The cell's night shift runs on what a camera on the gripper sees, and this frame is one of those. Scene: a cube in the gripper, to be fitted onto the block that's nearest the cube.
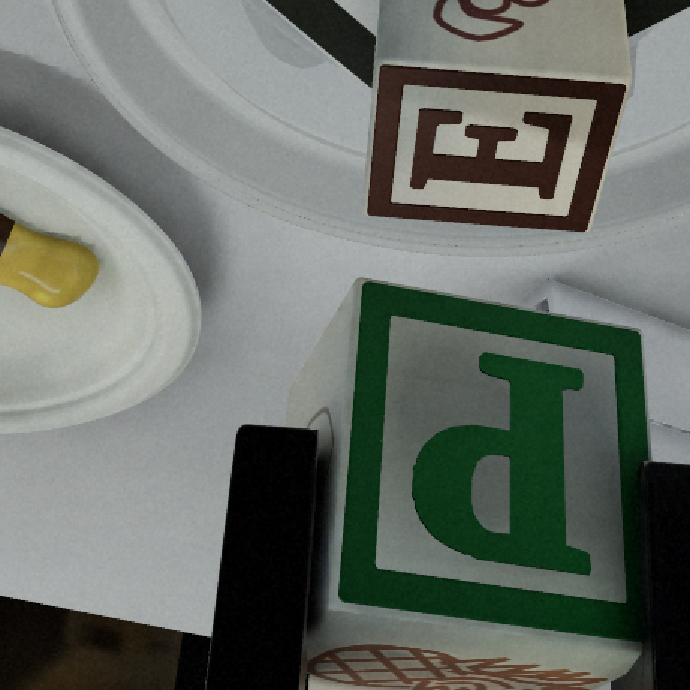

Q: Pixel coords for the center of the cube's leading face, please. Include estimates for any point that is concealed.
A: (456, 359)
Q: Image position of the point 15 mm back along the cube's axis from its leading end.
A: (452, 507)
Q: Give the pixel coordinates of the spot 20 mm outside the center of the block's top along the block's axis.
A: (489, 297)
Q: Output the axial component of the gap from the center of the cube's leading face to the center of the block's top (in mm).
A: 28.9
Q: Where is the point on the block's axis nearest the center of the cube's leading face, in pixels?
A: (489, 370)
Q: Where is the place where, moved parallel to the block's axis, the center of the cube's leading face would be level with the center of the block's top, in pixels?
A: (460, 144)
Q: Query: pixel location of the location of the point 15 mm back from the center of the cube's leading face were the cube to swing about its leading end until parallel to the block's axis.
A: (454, 499)
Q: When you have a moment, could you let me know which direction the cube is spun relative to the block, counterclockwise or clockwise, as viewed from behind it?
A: Clockwise
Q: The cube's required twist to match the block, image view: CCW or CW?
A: CCW
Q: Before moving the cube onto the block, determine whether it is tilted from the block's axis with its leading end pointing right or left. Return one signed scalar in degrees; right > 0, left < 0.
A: 0.6
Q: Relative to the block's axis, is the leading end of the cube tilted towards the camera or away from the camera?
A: Towards
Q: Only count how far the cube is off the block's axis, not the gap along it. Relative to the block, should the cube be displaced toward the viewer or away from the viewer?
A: Away from the viewer
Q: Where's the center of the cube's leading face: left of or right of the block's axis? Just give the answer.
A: Left
